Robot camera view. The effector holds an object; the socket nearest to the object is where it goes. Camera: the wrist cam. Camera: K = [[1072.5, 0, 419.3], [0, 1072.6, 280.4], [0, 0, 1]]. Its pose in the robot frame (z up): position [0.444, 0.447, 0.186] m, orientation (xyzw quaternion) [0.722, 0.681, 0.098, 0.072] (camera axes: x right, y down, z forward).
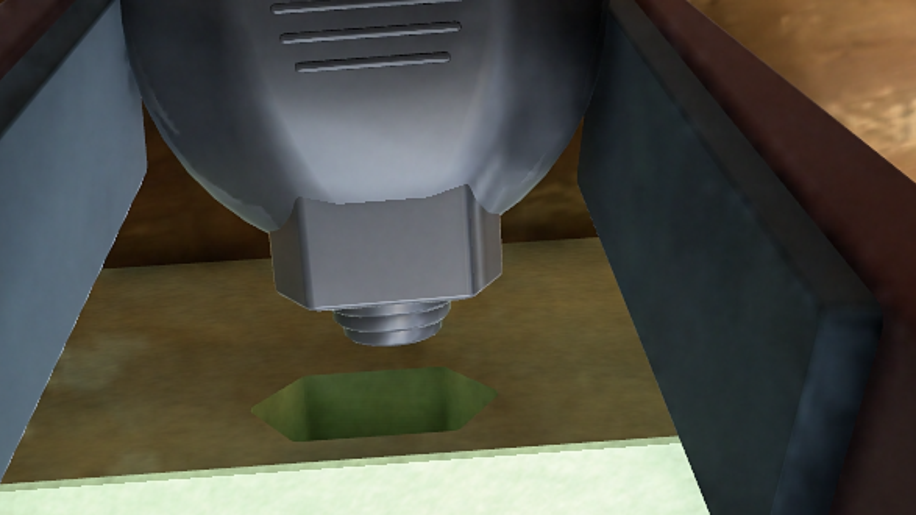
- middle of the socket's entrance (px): [374, 400]
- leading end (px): [393, 331]
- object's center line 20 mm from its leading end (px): [377, 131]
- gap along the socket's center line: 0.92 cm
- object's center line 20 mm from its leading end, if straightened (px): [380, 131]
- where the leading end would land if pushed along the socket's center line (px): [398, 418]
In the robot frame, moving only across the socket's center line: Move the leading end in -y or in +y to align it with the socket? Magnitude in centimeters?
0.24 cm -y
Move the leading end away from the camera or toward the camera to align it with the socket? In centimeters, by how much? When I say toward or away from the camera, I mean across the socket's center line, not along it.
0.56 cm away
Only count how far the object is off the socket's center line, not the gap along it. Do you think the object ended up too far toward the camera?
Yes
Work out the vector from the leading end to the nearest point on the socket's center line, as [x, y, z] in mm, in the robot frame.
[0.0, -2.4, -5.6]
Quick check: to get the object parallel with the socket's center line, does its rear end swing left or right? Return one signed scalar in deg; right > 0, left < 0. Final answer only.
1
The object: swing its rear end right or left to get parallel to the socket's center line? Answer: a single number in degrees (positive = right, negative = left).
1
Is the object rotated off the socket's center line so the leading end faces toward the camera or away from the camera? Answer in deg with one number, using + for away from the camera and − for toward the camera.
1
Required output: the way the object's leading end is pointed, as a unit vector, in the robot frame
[1.00, 0.01, -0.02]
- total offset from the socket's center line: 0.61 cm
